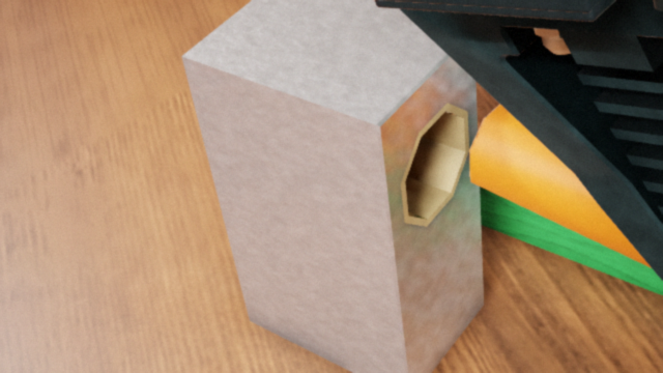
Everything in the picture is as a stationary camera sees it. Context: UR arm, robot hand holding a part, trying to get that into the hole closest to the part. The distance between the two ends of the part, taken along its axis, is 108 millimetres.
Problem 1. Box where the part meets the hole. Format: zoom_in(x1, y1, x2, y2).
zoom_in(350, 0, 650, 300)
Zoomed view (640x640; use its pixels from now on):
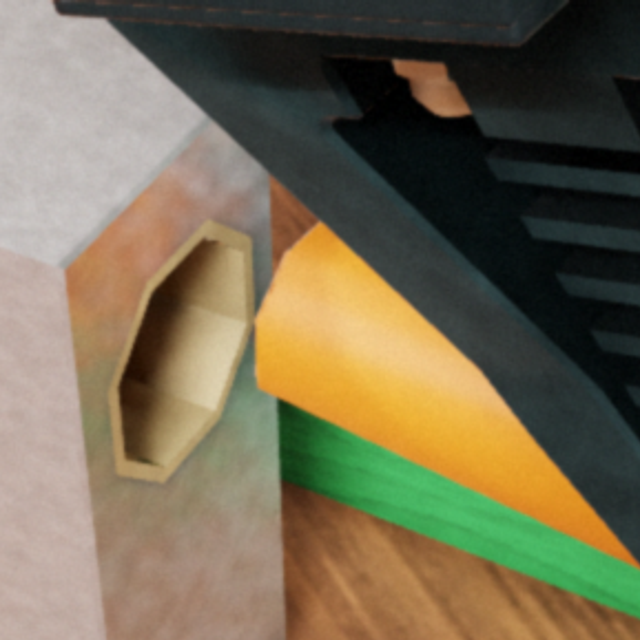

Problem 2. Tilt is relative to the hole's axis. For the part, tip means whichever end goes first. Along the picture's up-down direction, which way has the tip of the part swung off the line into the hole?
Upward

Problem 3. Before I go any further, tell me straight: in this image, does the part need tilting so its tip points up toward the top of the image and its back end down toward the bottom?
No

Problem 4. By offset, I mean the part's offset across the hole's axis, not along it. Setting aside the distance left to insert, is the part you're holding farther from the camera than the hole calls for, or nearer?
Farther

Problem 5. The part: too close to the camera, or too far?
Too far

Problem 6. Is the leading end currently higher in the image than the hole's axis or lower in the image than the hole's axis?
higher

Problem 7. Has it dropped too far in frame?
No
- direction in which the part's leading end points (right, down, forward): [-0.75, -0.39, 0.54]
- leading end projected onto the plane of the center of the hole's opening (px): (235,276)
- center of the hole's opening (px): (185,354)

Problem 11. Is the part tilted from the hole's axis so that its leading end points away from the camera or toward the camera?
away
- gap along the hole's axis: 7.6 mm
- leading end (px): (306,300)
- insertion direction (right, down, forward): [-0.80, -0.32, 0.50]
